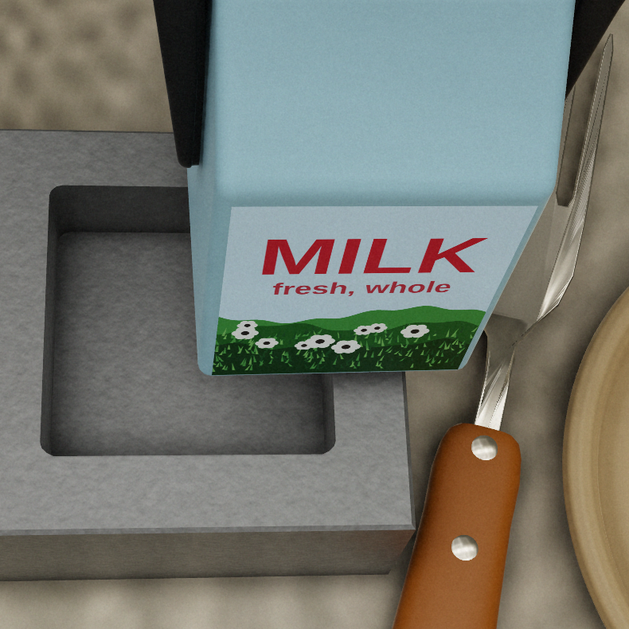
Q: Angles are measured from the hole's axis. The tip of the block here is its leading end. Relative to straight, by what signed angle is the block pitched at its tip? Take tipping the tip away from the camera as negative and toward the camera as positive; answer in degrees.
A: +4.8°
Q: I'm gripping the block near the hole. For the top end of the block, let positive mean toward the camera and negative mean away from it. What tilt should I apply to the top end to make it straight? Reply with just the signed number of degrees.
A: 4.8
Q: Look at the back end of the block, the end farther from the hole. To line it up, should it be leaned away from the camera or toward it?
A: Toward it
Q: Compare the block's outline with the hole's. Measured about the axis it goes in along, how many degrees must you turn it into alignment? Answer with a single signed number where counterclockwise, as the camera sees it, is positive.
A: -2.4 degrees
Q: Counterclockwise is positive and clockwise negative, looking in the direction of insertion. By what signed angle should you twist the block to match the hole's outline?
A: -2.4°
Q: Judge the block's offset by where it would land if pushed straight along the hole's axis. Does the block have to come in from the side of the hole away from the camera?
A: Yes
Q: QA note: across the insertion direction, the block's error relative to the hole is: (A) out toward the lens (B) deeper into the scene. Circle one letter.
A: B
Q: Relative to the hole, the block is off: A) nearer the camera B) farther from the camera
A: B
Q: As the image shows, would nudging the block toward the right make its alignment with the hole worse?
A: Yes
